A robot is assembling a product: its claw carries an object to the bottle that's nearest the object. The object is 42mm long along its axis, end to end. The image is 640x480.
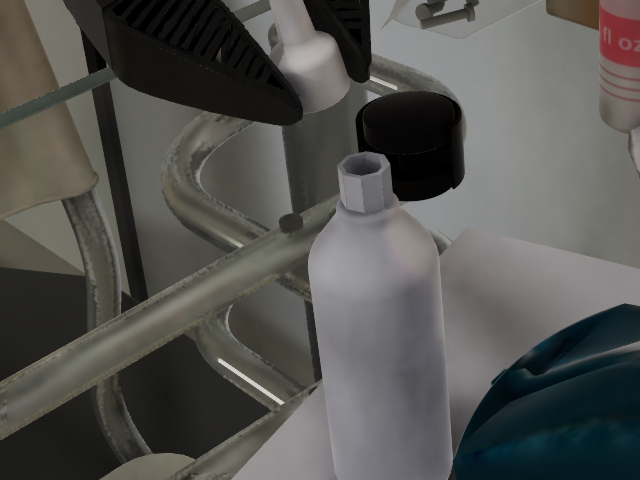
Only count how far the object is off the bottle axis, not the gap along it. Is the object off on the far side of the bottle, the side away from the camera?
No
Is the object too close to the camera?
Yes.
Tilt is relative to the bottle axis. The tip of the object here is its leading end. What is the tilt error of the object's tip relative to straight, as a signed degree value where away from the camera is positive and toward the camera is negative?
+3.7°
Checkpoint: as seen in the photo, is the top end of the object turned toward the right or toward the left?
left
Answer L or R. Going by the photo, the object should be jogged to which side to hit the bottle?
R
